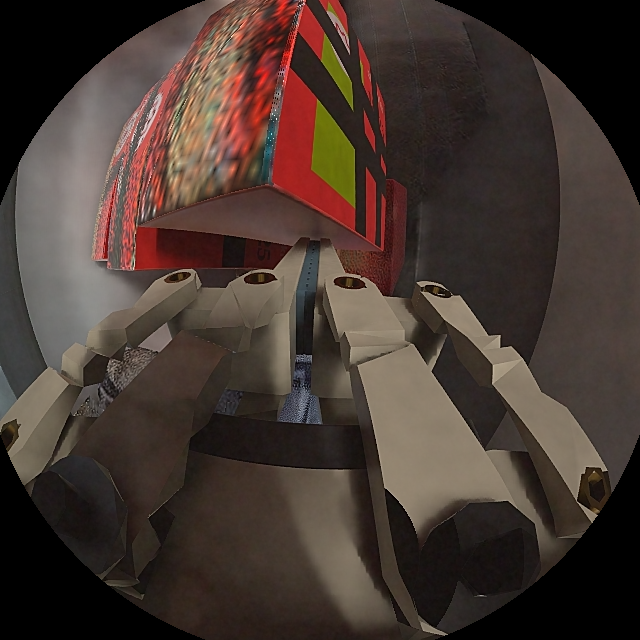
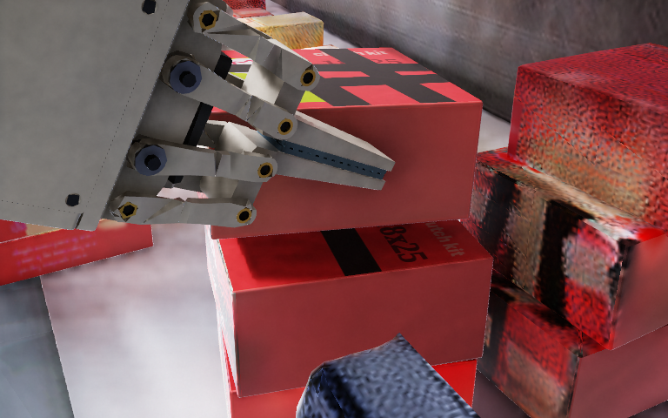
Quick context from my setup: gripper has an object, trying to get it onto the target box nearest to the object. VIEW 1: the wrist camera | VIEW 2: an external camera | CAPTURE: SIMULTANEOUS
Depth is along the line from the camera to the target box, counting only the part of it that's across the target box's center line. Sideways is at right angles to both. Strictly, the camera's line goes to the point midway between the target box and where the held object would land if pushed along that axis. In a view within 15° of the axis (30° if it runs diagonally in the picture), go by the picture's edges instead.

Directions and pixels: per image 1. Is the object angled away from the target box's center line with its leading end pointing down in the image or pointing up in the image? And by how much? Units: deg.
0 degrees
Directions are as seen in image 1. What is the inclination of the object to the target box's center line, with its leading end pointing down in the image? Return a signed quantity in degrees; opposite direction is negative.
0
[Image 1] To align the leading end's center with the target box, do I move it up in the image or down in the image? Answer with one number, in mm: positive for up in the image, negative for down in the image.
-16.5
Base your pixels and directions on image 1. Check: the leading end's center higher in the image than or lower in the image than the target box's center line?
Higher
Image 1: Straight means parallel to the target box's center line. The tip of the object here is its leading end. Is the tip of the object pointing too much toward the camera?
Yes
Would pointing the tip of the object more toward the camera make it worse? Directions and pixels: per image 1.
Yes
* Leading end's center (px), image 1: (260, 137)
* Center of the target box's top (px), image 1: (247, 169)
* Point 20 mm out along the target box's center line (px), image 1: (274, 162)
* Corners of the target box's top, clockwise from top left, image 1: (192, 48), (308, 134), (293, 270), (132, 272)
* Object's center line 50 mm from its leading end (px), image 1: (351, 117)
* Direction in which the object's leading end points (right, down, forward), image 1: [-0.91, -0.14, 0.39]
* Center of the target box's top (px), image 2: (333, 215)
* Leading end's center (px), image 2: (313, 182)
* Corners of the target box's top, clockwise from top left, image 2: (200, 181), (406, 161), (495, 257), (231, 292)
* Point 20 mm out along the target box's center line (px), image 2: (334, 179)
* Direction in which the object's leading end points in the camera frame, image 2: [-0.04, 0.92, 0.39]
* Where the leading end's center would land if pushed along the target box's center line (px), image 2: (313, 204)
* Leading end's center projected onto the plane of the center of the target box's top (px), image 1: (244, 142)
